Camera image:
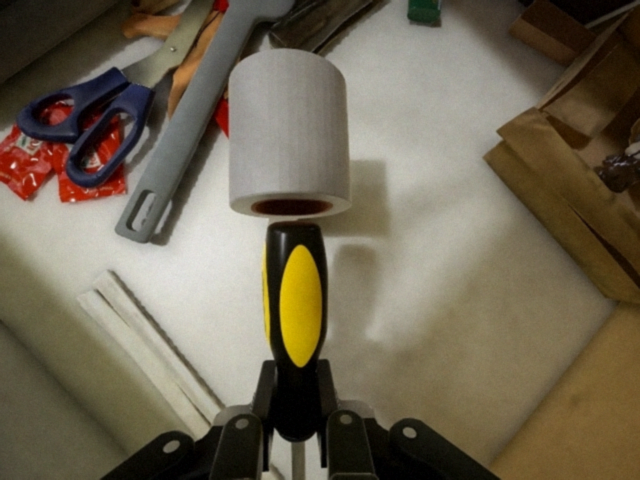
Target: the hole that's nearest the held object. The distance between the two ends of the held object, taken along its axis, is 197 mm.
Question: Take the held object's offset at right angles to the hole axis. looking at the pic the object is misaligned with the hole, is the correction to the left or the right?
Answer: to the left
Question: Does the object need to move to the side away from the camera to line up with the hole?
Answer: Yes
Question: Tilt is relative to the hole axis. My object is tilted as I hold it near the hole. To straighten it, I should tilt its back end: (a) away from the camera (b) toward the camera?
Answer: b
